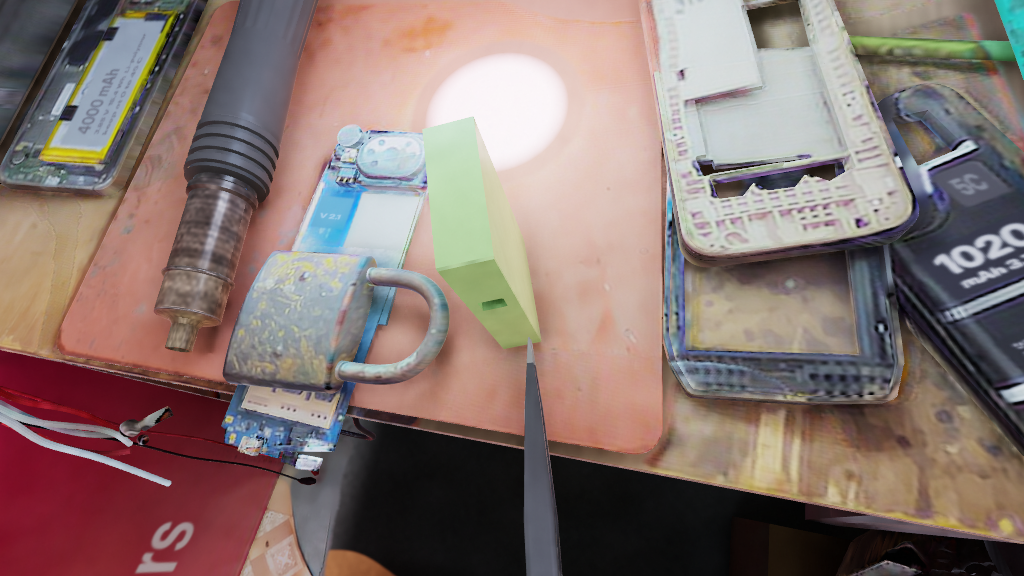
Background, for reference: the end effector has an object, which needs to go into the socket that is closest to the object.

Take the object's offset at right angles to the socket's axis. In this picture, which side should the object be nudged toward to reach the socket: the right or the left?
It should be nudged toward the left.

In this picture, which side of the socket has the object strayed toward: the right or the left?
It has strayed toward the right.

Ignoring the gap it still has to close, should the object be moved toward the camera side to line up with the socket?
No

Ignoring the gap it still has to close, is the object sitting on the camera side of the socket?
Yes

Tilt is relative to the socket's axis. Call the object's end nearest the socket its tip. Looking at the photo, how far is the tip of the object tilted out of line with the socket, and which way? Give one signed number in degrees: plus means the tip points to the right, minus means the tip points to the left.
6°
